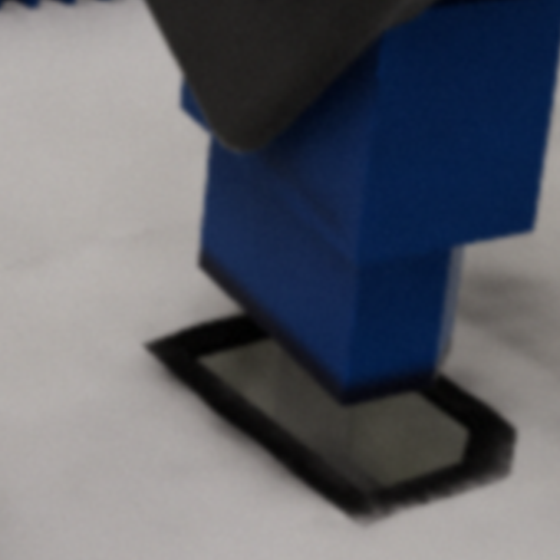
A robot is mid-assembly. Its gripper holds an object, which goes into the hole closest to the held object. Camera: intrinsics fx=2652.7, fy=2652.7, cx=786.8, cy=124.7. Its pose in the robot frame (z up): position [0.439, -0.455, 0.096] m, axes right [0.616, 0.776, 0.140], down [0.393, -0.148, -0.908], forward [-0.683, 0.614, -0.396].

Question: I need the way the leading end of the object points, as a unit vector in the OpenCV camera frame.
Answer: [-0.17, 0.90, 0.40]
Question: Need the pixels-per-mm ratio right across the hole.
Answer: 17.1
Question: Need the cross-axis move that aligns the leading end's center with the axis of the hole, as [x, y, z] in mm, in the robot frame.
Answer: [2.2, -0.3, 0.0]
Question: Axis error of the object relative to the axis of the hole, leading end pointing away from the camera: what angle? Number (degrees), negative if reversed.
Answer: 1
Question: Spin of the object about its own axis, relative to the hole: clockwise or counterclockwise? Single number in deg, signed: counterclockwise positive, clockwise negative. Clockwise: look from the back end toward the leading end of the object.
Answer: -5
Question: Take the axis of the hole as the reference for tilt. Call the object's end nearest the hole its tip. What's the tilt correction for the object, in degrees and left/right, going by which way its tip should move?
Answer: 2° right
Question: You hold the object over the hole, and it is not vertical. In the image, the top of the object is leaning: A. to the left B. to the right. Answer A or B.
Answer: B
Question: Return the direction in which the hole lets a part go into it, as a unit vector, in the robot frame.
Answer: [0.00, 0.00, -1.00]
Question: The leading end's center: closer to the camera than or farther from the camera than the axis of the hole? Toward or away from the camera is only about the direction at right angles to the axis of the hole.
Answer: farther
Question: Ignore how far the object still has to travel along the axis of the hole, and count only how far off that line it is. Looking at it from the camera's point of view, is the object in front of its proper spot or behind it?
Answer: behind
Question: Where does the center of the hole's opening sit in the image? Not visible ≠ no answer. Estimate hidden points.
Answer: x=343, y=398
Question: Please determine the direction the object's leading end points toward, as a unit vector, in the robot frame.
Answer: [-0.03, -0.02, -1.00]
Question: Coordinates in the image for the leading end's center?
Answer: x=335, y=319
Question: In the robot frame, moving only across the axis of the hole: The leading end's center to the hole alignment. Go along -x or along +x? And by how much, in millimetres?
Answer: +x, 2.2 mm
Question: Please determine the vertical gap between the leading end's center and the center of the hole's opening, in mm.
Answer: 4.1 mm
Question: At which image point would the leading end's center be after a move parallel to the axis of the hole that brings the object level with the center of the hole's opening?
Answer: x=330, y=379
